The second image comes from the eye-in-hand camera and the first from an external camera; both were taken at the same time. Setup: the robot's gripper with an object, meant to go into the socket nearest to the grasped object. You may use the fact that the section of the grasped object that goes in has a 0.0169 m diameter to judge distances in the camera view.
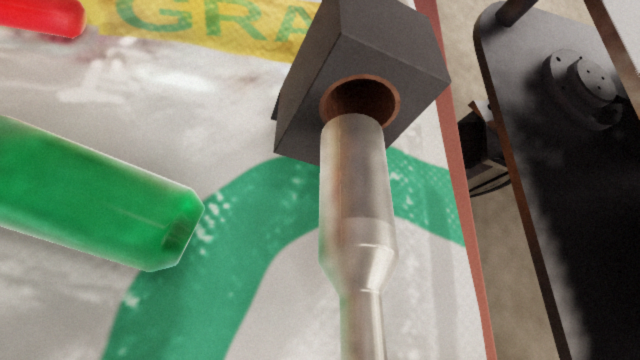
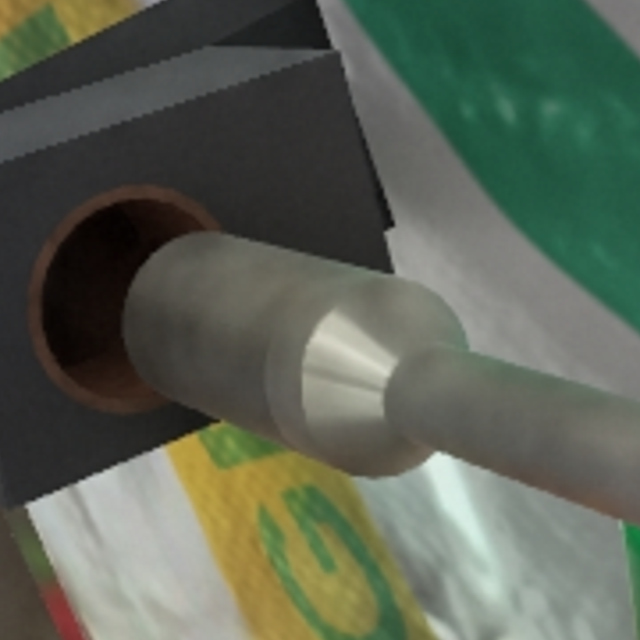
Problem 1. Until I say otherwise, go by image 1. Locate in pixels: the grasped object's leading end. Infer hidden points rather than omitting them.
(351, 135)

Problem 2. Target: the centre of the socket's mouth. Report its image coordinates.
(359, 108)

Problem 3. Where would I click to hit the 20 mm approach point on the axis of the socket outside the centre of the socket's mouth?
(364, 163)

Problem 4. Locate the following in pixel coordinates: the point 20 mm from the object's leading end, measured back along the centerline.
(355, 196)

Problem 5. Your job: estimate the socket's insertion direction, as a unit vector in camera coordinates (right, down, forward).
[0.00, -0.81, 0.58]

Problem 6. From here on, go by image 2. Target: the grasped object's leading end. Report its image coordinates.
(200, 316)

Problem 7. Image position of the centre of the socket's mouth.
(136, 299)

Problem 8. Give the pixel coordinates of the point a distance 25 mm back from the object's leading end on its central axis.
(320, 358)

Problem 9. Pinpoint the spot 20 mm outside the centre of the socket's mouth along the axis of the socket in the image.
(223, 324)

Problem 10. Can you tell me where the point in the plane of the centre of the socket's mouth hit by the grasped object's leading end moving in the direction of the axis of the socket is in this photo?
(162, 305)

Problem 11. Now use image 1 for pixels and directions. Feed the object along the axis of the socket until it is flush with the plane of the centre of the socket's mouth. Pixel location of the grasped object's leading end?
(349, 112)

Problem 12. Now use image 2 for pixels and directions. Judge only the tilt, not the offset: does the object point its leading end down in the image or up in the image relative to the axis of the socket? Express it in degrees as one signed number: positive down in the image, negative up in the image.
-2

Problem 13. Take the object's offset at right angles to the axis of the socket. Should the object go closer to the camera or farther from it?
Closer

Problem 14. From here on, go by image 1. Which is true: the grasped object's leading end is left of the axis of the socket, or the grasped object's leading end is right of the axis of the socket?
left

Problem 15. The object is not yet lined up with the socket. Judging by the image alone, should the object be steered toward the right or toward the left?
Toward the right

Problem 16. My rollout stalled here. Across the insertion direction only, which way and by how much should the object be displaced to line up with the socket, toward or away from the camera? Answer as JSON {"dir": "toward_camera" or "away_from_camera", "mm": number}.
{"dir": "toward_camera", "mm": 1.2}

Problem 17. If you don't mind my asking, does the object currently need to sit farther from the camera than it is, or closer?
closer
